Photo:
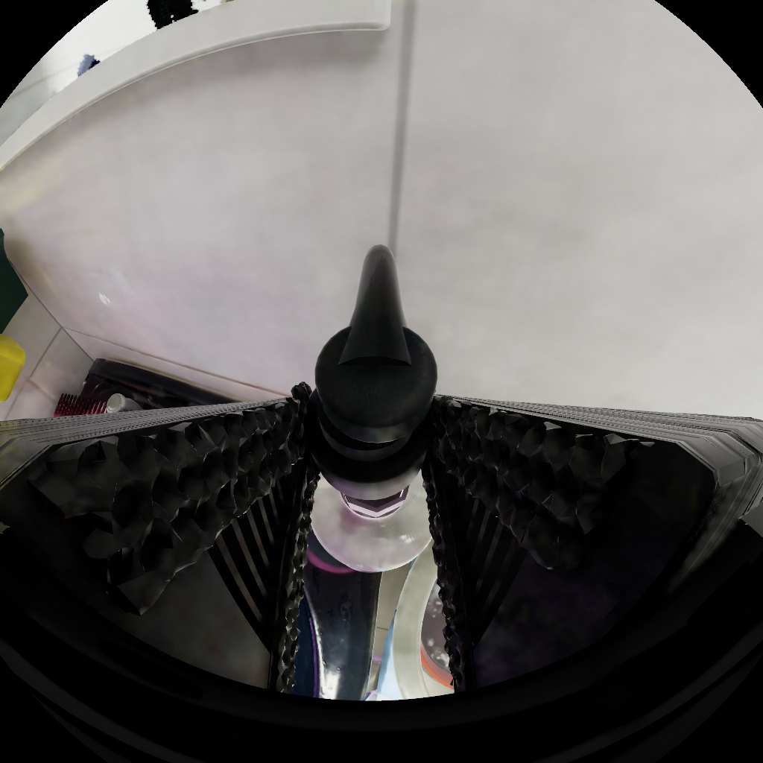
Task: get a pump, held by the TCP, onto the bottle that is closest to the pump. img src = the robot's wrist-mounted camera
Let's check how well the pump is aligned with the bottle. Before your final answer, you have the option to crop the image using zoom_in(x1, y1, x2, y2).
zoom_in(230, 320, 490, 580)
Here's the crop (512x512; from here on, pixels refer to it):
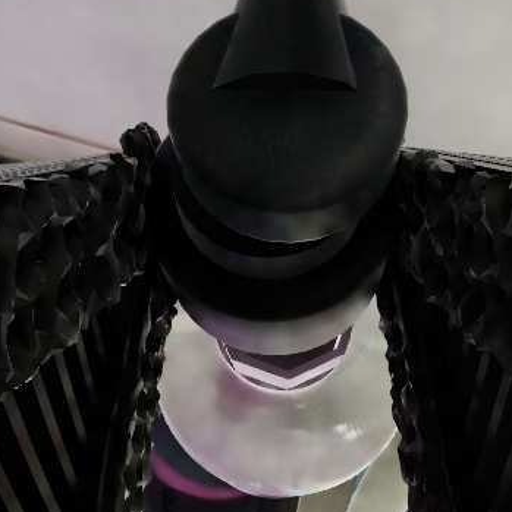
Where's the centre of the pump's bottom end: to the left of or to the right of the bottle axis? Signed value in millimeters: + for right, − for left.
-1.9
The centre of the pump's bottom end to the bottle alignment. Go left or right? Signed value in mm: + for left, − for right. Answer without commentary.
-1.9
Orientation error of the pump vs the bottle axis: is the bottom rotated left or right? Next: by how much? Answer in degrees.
1° right
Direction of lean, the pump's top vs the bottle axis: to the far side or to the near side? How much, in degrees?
0°
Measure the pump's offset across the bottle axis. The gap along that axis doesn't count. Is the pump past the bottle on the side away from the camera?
Yes
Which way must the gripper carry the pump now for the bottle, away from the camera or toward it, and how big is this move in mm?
Toward the camera, 3.2 mm.
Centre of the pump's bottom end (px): (274, 244)
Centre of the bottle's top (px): (284, 303)
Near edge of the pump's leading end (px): (269, 355)
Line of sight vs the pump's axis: 20°
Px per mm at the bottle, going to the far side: 5.8
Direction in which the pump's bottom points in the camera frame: [-0.02, 0.51, 0.86]
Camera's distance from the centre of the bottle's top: 10.6 cm
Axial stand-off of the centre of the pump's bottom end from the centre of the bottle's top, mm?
Unclear from nearly end-on: probably 14 to 25 mm. A side view would help.
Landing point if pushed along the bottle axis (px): (273, 284)
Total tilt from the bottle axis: 1°
